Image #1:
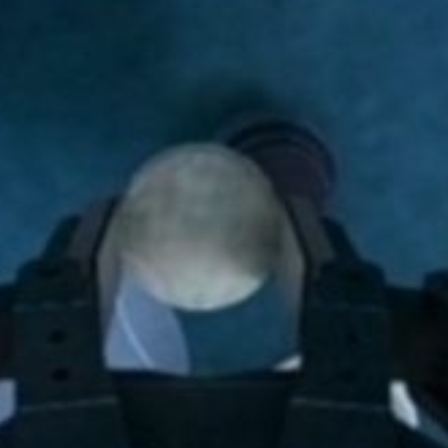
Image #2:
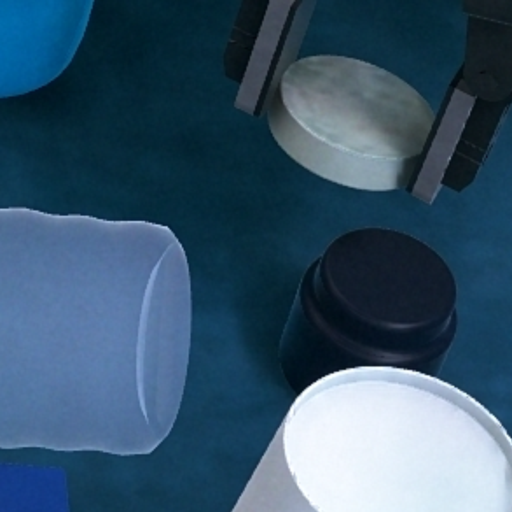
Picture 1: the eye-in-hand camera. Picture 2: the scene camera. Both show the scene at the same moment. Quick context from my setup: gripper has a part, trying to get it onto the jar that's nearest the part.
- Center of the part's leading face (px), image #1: (200, 221)
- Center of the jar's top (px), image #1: (276, 196)
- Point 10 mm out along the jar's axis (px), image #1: (280, 209)
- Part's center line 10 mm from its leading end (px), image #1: (200, 232)
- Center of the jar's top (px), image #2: (390, 275)
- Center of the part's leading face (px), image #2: (346, 139)
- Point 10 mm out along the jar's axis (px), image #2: (401, 247)
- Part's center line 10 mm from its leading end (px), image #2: (359, 106)
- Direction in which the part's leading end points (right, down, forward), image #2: [-0.32, 0.75, 0.58]
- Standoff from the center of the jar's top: 29 mm
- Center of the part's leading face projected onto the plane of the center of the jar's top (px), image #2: (315, 224)
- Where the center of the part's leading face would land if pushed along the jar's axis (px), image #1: (201, 180)
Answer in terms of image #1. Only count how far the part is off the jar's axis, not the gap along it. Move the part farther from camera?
Yes
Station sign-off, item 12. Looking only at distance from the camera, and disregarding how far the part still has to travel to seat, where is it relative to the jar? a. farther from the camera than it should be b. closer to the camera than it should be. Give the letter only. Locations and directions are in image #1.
b
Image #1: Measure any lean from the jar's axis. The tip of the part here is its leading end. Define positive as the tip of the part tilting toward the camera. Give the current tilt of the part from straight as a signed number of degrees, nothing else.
-8
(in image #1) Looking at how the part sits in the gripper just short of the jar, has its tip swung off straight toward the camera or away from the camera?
Its tip has swung 8° away from the camera.
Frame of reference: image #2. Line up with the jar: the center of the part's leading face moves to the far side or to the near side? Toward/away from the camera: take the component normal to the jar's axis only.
Near side
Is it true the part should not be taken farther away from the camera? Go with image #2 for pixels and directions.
Yes
